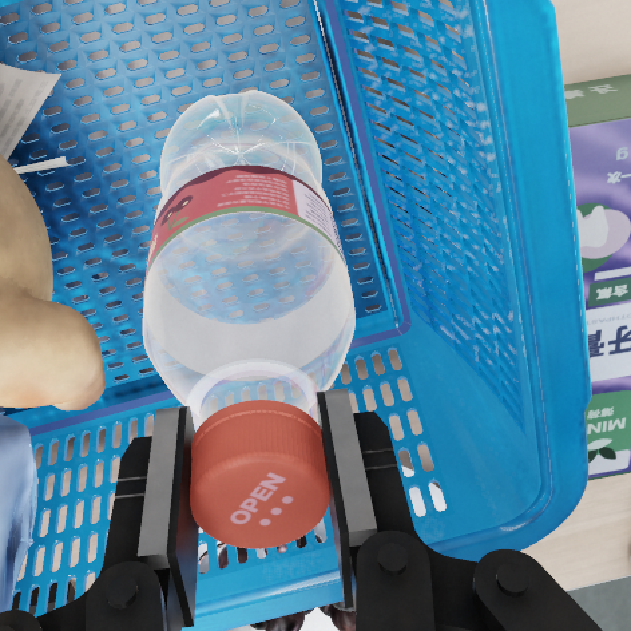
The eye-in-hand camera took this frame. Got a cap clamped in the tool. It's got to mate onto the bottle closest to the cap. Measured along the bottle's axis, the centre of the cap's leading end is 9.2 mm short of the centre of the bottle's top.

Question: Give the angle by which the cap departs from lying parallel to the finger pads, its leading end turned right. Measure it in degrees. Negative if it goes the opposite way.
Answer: 0.1
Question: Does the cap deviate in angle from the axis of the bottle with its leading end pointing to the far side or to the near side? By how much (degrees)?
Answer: 0.6° to the near side
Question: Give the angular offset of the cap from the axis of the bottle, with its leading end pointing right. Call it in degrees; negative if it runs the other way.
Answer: 0.6
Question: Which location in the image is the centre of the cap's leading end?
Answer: (258, 449)
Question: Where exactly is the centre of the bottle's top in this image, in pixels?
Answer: (254, 417)
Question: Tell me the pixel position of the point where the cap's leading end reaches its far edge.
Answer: (260, 494)
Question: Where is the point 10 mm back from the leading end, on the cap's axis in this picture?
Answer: (259, 486)
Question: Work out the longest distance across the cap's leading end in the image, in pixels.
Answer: 134
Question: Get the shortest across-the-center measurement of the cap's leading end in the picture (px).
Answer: 95
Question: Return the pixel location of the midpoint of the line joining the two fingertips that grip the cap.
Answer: (257, 450)
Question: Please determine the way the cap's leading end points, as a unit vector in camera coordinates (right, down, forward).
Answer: [-0.08, -0.49, 0.87]
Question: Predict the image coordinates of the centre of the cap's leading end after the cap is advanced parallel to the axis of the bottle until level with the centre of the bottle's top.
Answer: (256, 418)
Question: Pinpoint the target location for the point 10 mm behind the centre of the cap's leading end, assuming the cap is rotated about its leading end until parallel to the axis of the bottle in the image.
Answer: (260, 486)
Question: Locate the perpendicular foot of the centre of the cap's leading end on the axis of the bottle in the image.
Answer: (256, 448)
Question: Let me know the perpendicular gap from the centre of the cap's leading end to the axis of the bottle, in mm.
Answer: 0
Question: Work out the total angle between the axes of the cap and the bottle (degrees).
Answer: 0.9
